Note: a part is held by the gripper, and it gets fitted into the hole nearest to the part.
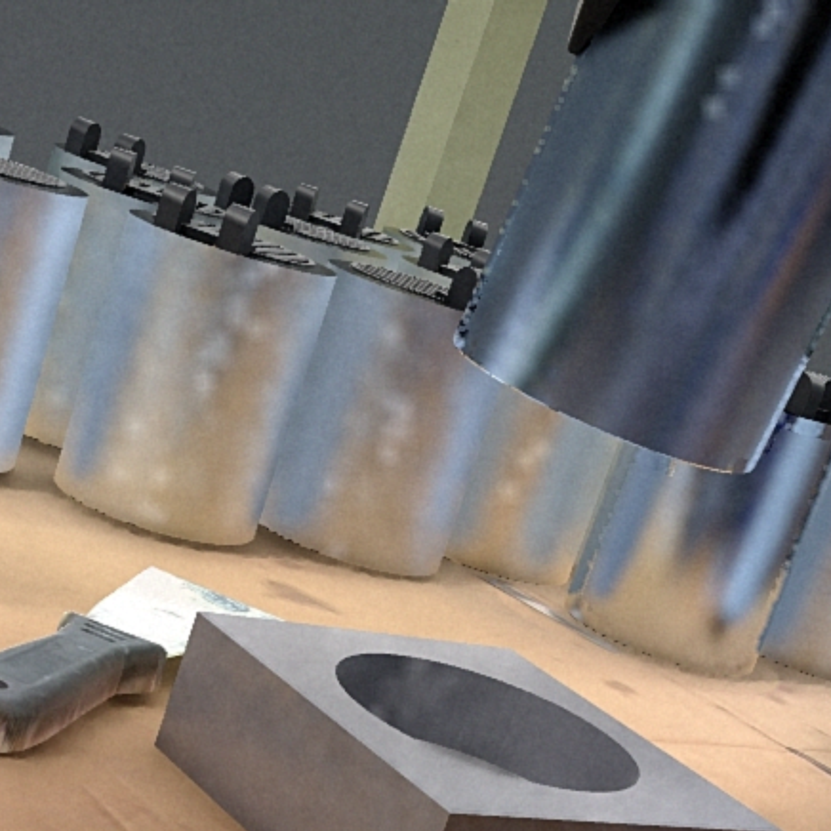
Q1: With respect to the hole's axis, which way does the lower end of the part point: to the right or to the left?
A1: left
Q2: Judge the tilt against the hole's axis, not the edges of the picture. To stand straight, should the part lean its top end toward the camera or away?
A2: away
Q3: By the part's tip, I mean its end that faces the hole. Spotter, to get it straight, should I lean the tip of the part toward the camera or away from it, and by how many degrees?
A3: Toward the camera, 2°
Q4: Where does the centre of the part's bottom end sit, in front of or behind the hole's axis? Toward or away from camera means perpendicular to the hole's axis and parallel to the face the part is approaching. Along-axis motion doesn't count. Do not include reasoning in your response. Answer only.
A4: behind
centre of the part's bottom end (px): (602, 402)
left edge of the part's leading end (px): (453, 337)
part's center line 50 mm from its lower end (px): (689, 217)
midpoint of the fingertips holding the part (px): (733, 102)
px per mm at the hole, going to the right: 3.8
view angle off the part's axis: 81 degrees
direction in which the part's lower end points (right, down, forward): [-0.35, 0.86, 0.37]
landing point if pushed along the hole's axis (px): (488, 703)
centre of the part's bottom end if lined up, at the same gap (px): (604, 410)
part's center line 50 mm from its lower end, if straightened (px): (674, 211)
